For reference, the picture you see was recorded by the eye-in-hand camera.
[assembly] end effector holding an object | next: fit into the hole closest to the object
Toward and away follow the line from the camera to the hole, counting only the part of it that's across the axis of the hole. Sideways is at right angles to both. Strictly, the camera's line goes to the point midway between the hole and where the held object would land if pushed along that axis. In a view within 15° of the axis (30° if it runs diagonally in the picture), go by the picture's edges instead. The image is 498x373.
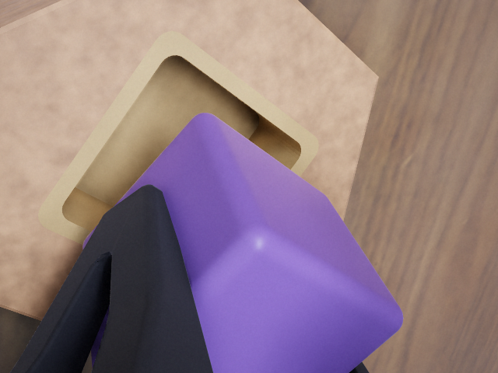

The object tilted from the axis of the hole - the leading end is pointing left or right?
Right
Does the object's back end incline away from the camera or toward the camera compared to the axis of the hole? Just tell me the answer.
Away
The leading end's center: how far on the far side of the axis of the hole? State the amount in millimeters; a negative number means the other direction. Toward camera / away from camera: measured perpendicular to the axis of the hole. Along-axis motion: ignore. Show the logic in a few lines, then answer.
Leading end at [208, 216], hole at [190, 179]
Gap along the axis ≈ 8.1 mm
Pushed straight in, it lands at [196, 201]
Its miss has a component of 21.8 px away from the camera
Scale that way ≈ 3.62 px/mm
Offset = 21.8 / 3.62 = 6.0 mm
Final answer: 6.0
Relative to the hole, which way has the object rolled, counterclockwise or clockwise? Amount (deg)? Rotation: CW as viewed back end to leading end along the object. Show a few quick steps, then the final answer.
Across its leading end, its midline runs from [152, 275] to [269, 153]
Matched to the hole, that would run from [153, 275] to [268, 152]
So it's rolled about 1° clockwise
Final answer: 1° clockwise
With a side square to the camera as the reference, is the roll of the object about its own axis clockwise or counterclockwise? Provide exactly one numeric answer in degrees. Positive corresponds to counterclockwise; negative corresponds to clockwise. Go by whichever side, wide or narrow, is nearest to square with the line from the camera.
33
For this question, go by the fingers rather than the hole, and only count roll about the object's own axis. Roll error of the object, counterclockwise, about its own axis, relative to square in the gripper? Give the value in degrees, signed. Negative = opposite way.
1
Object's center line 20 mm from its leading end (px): [230, 276]
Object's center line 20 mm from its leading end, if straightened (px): [243, 261]
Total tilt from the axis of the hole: 12°
